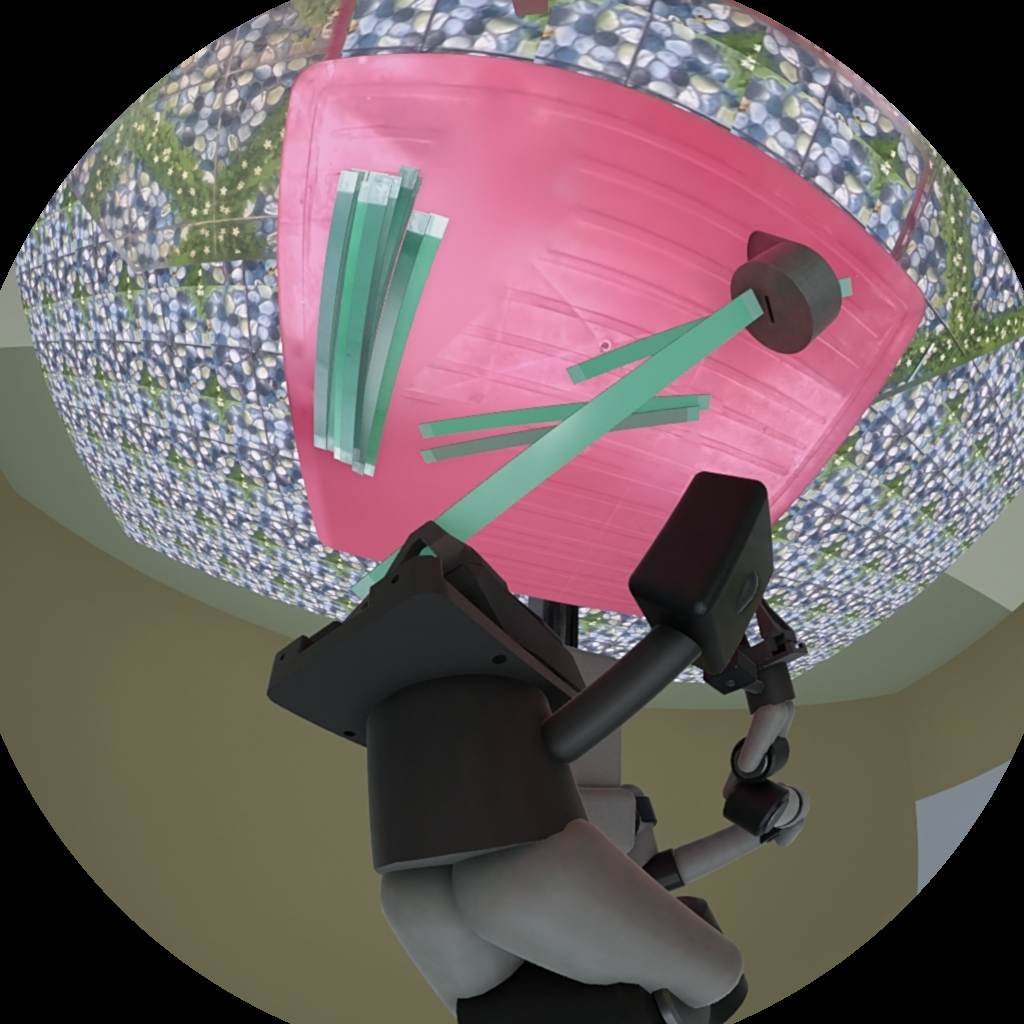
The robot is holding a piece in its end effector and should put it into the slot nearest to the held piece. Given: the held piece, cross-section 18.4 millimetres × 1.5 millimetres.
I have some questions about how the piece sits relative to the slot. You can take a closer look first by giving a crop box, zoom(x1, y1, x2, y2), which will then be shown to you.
zoom(700, 260, 800, 360)
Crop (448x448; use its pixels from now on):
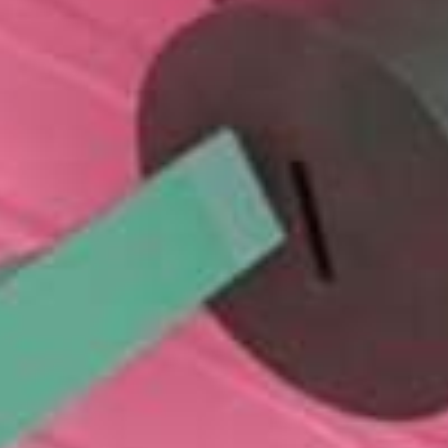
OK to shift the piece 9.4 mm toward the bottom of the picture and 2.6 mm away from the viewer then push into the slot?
Not yet. Twist the piece 16° clockwise, as seen from its back end. Then make that move, and slide it straight in.
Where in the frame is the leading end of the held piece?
[254, 184]
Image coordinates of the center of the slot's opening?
[312, 221]
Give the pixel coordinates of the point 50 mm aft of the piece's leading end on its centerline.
[58, 324]
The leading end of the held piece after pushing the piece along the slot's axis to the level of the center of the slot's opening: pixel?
[283, 163]
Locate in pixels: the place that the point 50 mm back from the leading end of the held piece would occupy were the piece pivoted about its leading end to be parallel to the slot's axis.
[55, 326]
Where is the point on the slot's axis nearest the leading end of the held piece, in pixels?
[284, 243]
